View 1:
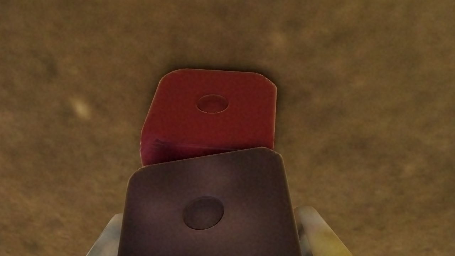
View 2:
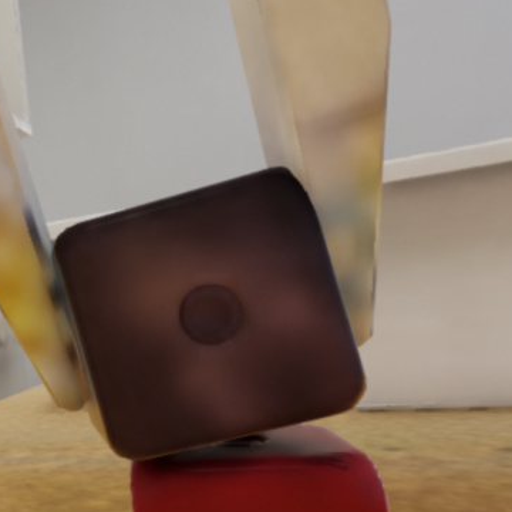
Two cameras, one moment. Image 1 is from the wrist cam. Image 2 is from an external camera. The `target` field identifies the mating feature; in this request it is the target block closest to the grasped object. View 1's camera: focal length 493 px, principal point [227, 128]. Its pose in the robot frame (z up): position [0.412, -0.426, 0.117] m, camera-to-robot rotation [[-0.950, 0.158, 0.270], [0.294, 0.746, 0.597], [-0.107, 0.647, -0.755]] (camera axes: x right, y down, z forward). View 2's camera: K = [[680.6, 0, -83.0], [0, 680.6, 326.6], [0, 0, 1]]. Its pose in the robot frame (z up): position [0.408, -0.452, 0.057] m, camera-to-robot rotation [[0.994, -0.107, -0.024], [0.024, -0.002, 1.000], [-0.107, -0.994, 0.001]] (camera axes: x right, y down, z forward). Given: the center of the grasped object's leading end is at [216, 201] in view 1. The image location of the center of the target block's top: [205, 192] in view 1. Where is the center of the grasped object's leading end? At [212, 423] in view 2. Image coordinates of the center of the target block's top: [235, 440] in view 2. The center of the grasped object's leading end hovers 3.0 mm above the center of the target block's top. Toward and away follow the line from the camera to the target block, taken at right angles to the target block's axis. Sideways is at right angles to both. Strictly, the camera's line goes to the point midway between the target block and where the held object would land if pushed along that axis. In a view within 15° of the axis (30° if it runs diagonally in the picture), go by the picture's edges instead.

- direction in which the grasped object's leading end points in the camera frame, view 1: [-0.05, -0.65, 0.76]
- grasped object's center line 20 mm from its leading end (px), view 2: [178, 305]
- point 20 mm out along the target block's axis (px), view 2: [222, 317]
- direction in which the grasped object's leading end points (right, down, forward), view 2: [0.26, 0.97, -0.05]
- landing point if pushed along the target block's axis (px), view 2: [214, 441]
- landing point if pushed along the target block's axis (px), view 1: [217, 192]
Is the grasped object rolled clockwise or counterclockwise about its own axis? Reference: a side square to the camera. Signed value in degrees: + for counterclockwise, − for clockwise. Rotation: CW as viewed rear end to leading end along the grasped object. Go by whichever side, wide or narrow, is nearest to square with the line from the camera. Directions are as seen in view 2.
12
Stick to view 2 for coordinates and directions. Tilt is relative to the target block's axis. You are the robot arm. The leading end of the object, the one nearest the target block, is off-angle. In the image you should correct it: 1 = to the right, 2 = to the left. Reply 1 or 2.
2
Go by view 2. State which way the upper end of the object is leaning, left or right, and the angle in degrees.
Left, 9 degrees
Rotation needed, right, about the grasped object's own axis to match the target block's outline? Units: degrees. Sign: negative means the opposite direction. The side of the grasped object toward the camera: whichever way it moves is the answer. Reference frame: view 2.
-10
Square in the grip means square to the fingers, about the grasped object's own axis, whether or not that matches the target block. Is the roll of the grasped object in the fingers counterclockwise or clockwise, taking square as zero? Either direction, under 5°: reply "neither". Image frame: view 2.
counterclockwise
